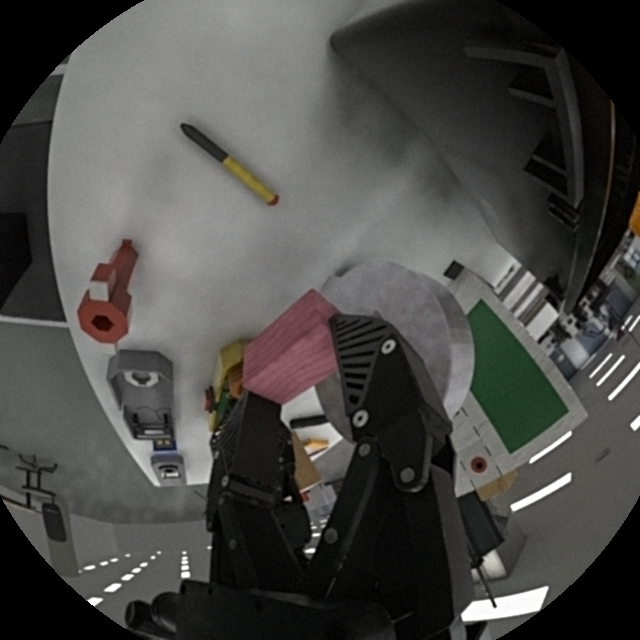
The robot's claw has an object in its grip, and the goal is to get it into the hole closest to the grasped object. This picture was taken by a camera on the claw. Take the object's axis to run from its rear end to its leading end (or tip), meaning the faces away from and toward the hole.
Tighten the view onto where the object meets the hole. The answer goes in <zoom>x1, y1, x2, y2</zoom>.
<zoom>240, 250, 480, 490</zoom>
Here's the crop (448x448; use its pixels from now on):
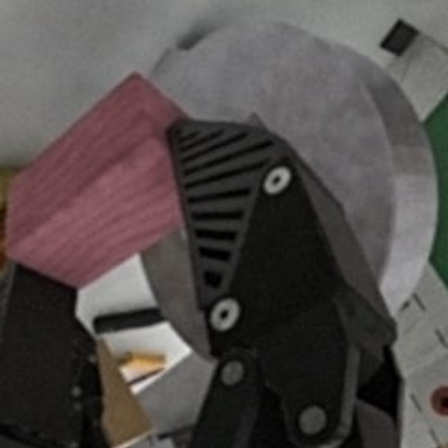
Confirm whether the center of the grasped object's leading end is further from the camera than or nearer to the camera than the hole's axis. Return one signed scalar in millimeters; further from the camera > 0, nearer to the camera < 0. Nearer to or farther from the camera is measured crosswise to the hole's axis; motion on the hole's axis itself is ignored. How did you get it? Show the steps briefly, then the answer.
Leading end at (140, 210), hole at (229, 200)
Gap along the axis ≈ 40.9 mm
Pushed straight in, it lands at (226, 207)
Its miss has a component of 2.5 px further from the camera
Scale that way ≈ 1.75 px/mm
Offset = 2.5 / 1.75 = 1.4 mm
Final answer: 1.4
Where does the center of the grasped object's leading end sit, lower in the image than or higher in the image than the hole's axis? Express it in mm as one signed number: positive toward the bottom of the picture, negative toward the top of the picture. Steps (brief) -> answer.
Leading end at (140, 210), hole at (229, 200)
Gap along the axis ≈ 40.9 mm
Pushed straight in, it lands at (226, 207)
Its miss has a component of 6.6 px toward the bottom of the picture
Scale that way ≈ 2.52 px/mm
Offset = 6.6 / 2.52 = 2.6 mm
Final answer: 2.6
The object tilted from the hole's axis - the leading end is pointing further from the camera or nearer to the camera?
further
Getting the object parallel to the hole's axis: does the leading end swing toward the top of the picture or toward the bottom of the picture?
up
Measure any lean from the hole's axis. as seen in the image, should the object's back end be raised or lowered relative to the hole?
it should be lowered.
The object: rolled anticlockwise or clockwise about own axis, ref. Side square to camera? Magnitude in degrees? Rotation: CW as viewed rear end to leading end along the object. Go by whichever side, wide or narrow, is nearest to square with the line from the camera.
clockwise, 34°
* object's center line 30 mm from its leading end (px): (75, 170)
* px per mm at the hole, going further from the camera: 1.8
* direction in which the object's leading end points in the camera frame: [0.66, 0.51, 0.56]
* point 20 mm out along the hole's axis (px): (190, 201)
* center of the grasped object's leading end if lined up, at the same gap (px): (142, 202)
